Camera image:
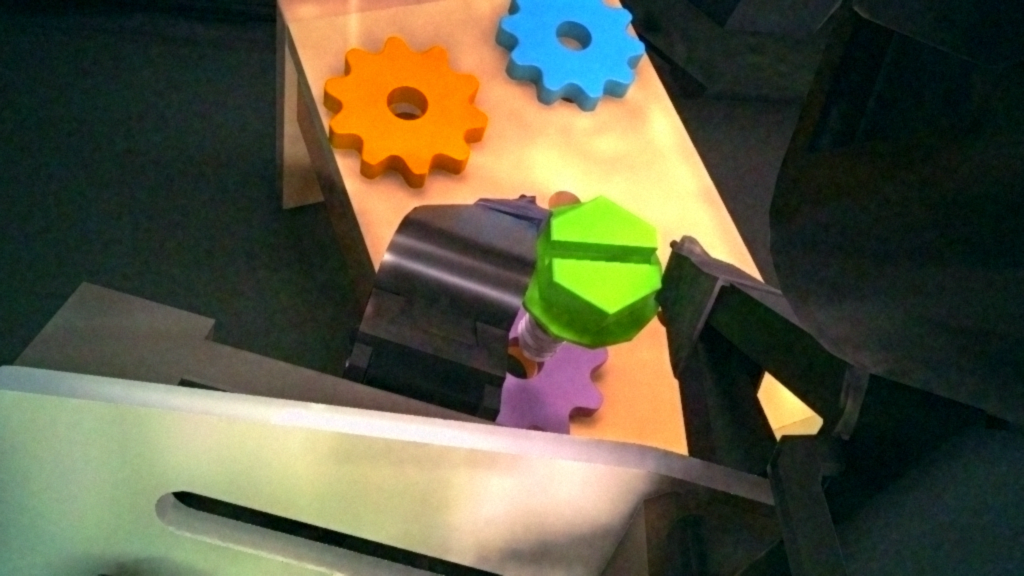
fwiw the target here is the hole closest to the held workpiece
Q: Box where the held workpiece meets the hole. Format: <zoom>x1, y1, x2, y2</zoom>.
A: <zoom>430, 250, 620, 440</zoom>
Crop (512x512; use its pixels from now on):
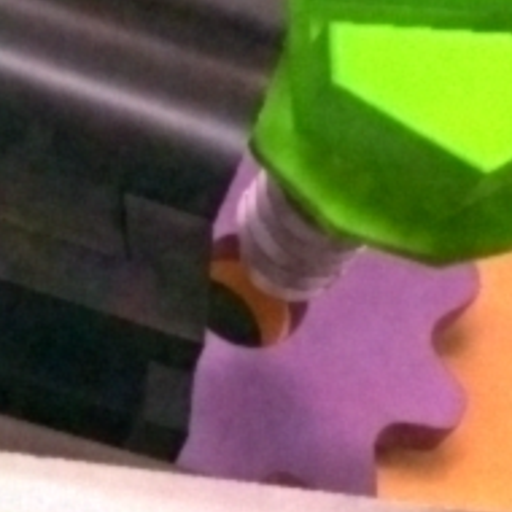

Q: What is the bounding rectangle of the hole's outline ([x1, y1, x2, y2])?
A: [190, 232, 306, 346]

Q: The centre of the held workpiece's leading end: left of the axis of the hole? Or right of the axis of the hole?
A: Left

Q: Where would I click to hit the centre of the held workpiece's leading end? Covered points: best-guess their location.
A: x=288, y=249

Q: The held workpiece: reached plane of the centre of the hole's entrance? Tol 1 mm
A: No

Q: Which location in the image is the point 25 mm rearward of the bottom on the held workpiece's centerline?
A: x=358, y=164

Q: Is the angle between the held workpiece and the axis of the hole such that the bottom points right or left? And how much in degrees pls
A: 0.8° left

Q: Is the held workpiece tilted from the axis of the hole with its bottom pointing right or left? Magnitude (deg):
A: 0.8° left

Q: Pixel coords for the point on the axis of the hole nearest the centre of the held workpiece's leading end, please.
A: x=302, y=205

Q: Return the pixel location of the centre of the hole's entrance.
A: x=249, y=289

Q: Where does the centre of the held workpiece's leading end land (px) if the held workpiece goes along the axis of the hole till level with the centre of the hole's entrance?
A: x=235, y=330

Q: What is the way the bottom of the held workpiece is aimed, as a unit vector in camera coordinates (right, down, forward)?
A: [-0.23, 0.36, 0.90]

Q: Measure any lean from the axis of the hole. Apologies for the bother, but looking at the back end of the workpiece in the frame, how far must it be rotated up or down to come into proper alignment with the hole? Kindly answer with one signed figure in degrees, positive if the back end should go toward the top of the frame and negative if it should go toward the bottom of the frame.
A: +3.6°

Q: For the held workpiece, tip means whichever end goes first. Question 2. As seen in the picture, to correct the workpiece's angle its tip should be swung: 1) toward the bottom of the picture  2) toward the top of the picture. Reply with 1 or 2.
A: 1

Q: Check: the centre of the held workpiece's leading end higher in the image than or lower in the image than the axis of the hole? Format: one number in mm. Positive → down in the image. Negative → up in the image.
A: +4.9

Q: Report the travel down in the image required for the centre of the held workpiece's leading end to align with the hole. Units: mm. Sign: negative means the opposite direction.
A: -4.9

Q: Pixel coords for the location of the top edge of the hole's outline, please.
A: x=248, y=232
